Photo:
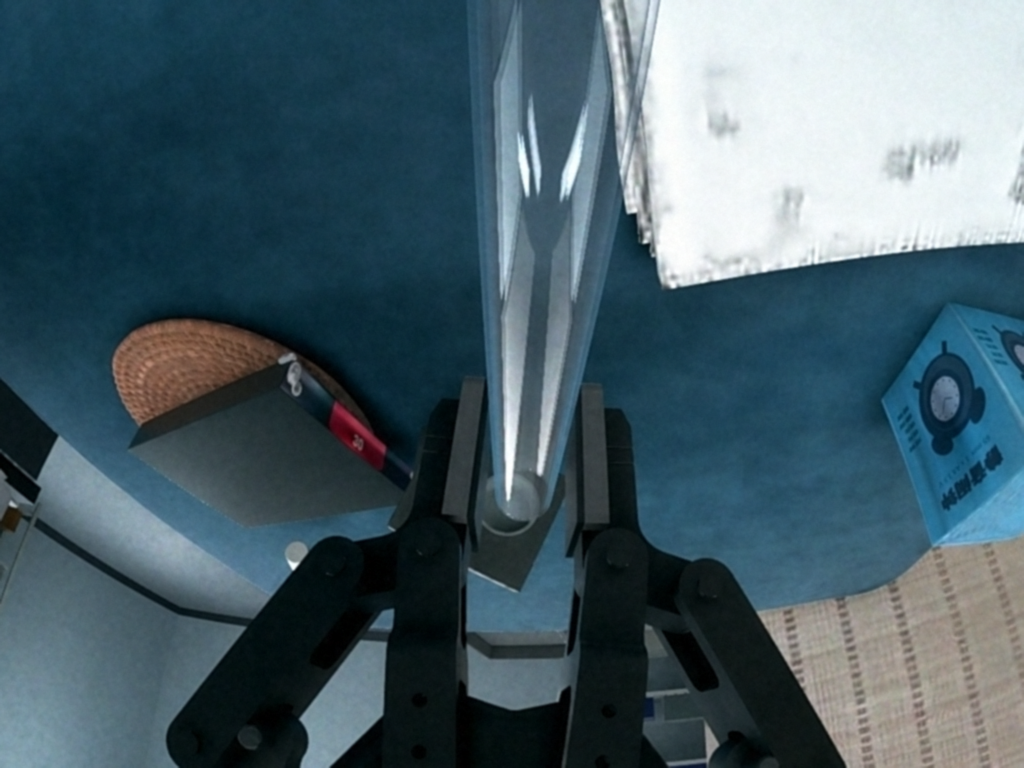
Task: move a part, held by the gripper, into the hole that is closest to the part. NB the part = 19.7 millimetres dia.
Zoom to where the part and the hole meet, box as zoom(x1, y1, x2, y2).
zoom(410, 390, 610, 590)
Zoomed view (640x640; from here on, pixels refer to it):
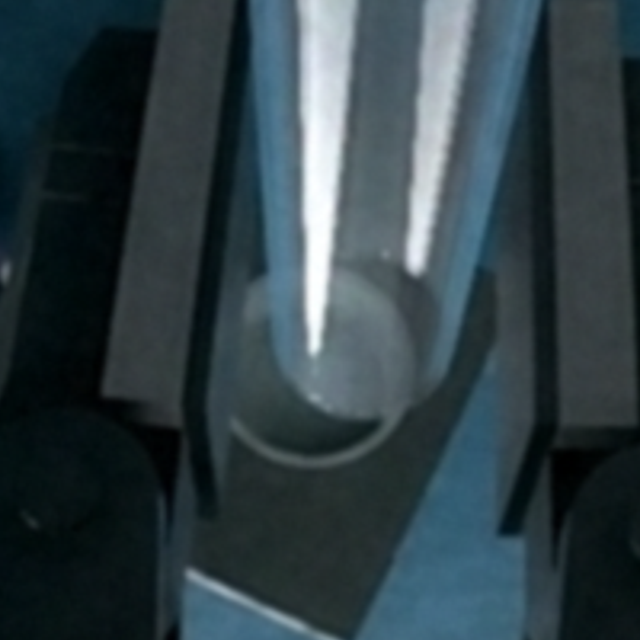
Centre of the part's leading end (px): (363, 334)
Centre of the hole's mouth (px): (312, 364)
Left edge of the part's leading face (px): (273, 335)
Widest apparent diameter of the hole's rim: 186 px
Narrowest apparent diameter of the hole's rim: 181 px
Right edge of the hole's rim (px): (404, 365)
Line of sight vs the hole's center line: 9.4°
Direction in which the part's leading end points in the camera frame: [-0.01, 0.49, 0.87]
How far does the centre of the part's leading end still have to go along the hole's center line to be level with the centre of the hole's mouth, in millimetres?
Unclear from nearly end-on: roughly 2 to 22 mm. A look from the side would settle it.
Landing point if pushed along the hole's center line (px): (358, 346)
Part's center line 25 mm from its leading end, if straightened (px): (384, 289)
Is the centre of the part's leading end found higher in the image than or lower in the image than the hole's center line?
Higher
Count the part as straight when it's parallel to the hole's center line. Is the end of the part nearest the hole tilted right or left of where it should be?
right
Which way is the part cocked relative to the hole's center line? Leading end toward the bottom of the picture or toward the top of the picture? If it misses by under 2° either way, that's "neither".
Down
